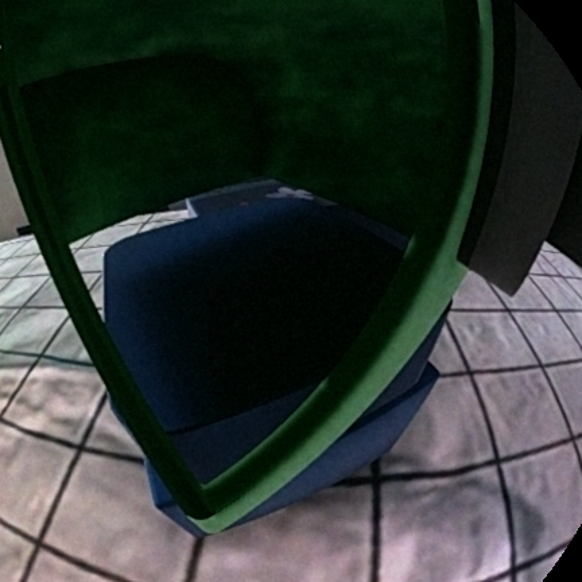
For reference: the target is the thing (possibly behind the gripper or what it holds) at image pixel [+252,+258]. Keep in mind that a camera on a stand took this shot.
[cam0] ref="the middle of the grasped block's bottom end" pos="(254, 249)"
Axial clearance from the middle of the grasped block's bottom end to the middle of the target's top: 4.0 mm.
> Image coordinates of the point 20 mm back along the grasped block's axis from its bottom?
(252, 135)
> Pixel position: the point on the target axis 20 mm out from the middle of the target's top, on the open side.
(241, 155)
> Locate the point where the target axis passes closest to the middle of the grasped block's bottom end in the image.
(250, 240)
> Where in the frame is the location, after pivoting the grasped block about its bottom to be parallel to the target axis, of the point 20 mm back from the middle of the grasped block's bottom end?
(242, 134)
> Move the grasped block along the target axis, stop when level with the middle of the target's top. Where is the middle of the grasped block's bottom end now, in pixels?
(256, 268)
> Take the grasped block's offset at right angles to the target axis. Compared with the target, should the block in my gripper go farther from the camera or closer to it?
It should go farther from the camera.
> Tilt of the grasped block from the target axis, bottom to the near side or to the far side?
Far side
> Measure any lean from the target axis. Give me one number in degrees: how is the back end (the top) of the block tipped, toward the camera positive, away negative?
+4°
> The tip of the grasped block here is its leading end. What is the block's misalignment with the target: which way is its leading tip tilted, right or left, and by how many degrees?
Left, 4 degrees
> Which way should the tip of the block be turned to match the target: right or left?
Right
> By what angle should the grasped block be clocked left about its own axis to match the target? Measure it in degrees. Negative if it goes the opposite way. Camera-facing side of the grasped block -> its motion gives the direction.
17
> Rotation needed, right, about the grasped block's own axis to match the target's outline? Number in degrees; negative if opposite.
-17
